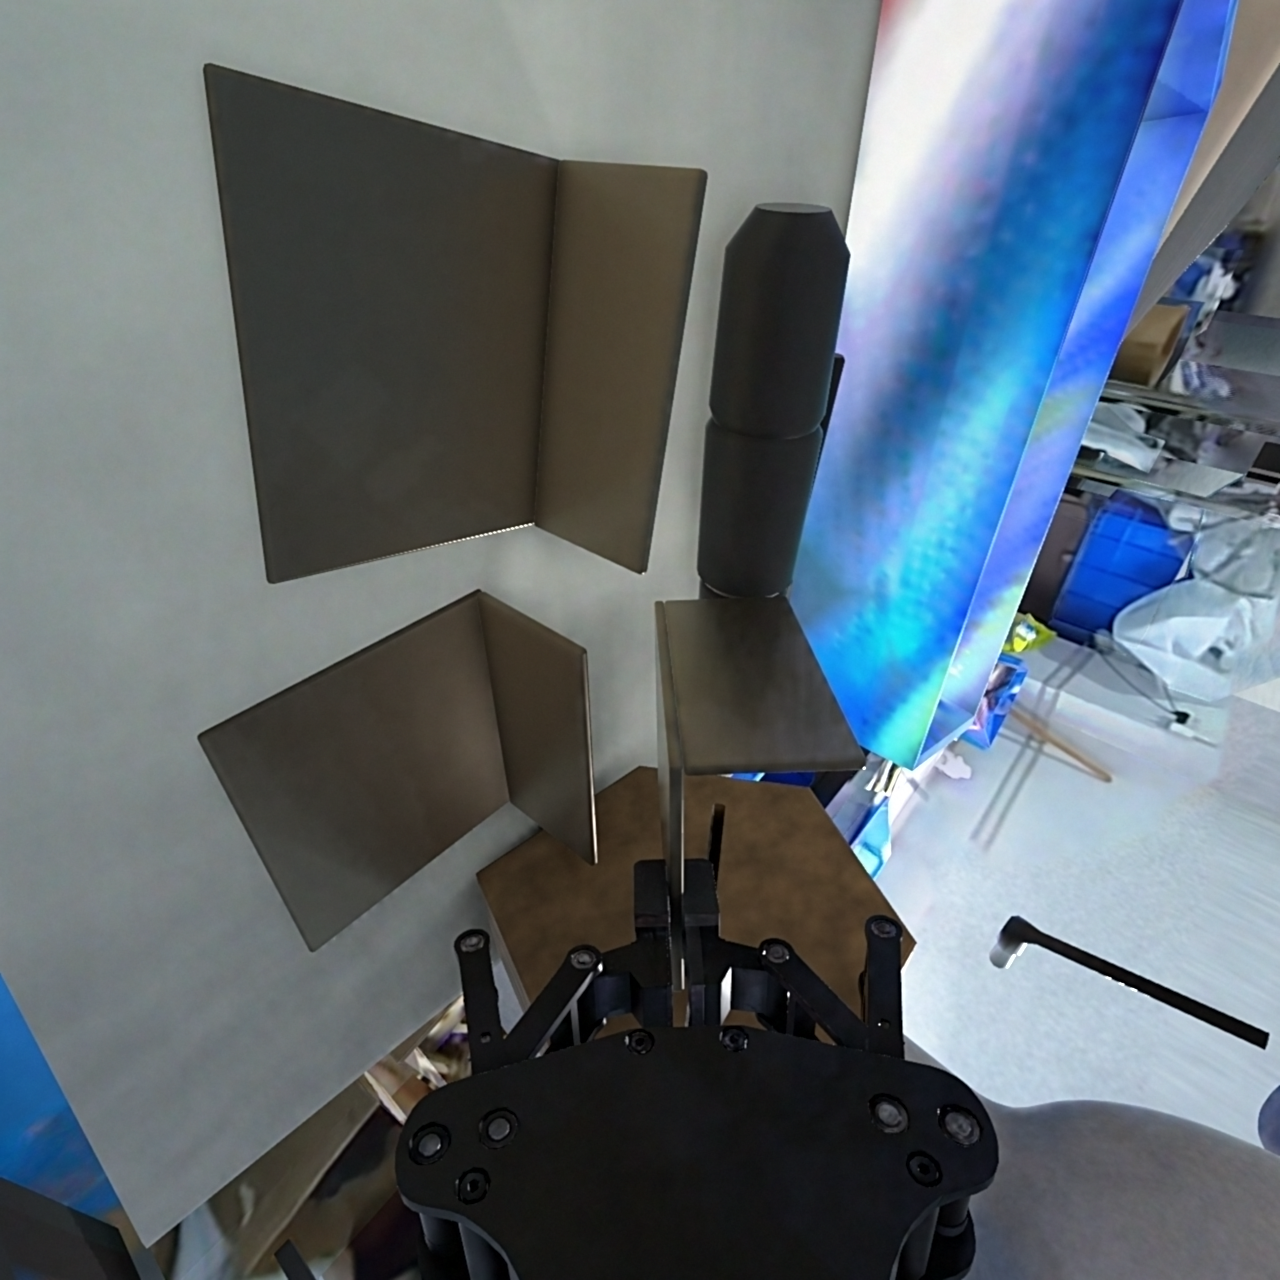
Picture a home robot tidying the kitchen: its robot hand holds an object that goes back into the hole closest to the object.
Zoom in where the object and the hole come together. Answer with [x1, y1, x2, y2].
[350, 420, 1060, 1130]
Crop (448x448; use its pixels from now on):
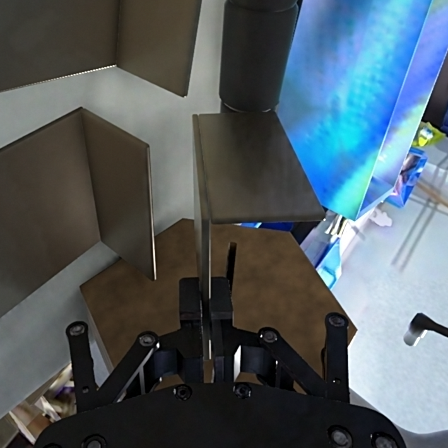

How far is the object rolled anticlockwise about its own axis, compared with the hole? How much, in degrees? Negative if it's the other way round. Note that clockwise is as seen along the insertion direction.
12

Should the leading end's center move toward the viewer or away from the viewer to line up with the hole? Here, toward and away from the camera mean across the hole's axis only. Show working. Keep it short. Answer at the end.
Leading end at [201, 284], hole at [225, 308]
Gap along the axis ≈ 16.6 mm
Pushed straight in, it lands at [200, 303]
Its miss has a component of 2.8 px away from the viewer
Scale that way ≈ 1.87 px/mm
Offset = 2.8 / 1.87 = 1.5 mm
So: toward

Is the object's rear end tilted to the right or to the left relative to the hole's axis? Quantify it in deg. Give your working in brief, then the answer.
Leading end at [201, 284]
50 mm back along its center line: [199, 196]
If it were straight, that would be at [202, 212]
The difference has a component of 3.5 px to the left
At about 2.45 px/mm, that's 3.5 / 2.45 = 1.4 mm
Its rear end leans asin(1.4 / 50) = 2° that way, so its leading end points to the right
So: 2° left

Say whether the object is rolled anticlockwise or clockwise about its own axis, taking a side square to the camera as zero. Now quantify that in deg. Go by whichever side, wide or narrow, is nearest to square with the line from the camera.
3° anticlockwise

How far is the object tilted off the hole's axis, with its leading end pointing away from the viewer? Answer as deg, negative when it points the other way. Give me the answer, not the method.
-11
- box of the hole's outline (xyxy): [209, 241, 237, 398]
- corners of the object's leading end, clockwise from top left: [194, 230], [199, 230], [210, 359], [202, 359]
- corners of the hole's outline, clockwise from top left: [229, 241], [237, 242], [220, 398], [209, 396]
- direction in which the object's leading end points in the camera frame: [0.03, 0.88, 0.47]
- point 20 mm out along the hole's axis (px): [227, 284]
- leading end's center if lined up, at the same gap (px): [226, 289]
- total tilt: 11°
